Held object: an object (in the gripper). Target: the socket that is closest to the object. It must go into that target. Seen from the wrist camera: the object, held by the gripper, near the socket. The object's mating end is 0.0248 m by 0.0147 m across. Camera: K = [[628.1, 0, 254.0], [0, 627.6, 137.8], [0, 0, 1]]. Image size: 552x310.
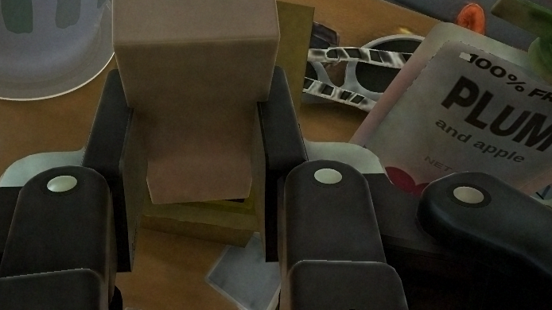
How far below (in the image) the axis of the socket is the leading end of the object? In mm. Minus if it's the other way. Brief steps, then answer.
Leading end at x=199, y=175, socket at x=210, y=173
Gap along the axis ≈ 16.1 mm
Pushed straight in, it lands at x=199, y=174
Its miss has a component of 1.7 px toward the bottom of the picture
Scale that way ≈ 3.5 px/mm
Offset = 1.7 / 3.5 = 0.5 mm
Answer: 0.5
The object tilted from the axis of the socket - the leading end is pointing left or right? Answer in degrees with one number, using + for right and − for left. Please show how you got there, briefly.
Leading end at x=199, y=175
50 mm back along its center line: x=196, y=81
If it were straight, that would be at x=200, y=178
The difference has a component of 3.9 px left
At about 5.44 px/mm, that's 3.9 / 5.44 = 0.7 mm
Its rear end leans asin(0.7 / 50) = 1° that way, so its leading end points right
Answer: 1
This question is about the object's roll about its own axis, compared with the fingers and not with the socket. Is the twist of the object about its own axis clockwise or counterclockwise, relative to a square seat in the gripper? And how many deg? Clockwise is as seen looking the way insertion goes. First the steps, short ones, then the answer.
Across its leading end, its midline runs from x=151, y=178 to x=246, y=172
Square in the fingers, that would run from x=151, y=176 to x=246, y=174
So it's rolled about 2° counterclockwise
Answer: counterclockwise, 2°
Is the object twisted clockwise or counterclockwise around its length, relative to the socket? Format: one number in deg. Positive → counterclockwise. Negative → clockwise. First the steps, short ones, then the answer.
Across its leading end, its midline runs from x=151, y=178 to x=246, y=172
Matched to the socket, that would run from x=152, y=168 to x=246, y=181
So it's rolled about 12° counterclockwise
Answer: 12
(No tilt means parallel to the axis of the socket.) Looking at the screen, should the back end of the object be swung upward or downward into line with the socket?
downward
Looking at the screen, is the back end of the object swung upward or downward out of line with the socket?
upward
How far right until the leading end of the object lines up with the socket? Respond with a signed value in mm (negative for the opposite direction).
3.0
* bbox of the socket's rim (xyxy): [158, 136, 261, 209]
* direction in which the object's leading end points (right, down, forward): [-0.07, 0.41, 0.91]
